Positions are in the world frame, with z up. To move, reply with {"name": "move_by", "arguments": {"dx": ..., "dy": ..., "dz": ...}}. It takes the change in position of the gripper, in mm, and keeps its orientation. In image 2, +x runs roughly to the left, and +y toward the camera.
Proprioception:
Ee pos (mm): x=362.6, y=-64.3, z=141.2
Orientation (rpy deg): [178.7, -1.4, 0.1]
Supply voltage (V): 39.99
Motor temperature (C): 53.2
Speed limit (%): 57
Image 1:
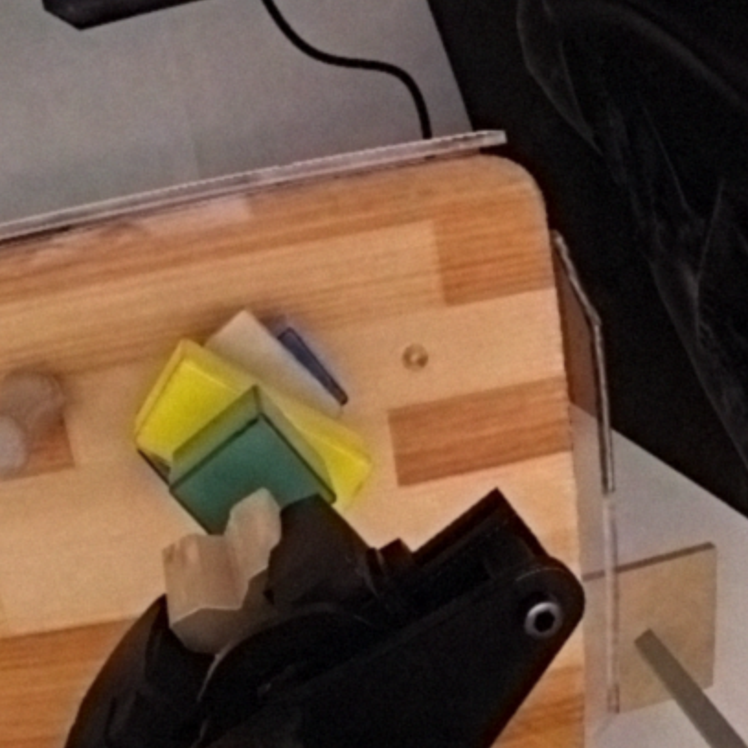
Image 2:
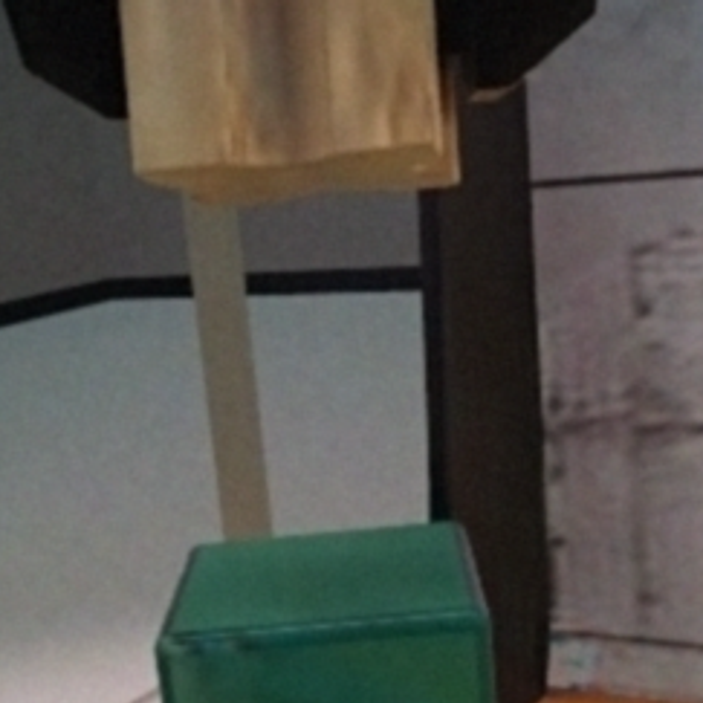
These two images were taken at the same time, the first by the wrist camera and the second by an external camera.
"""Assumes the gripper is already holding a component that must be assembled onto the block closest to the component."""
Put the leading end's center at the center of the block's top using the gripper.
{"name": "move_by", "arguments": {"dx": 2.7, "dy": -2.2, "dz": -36.7}}
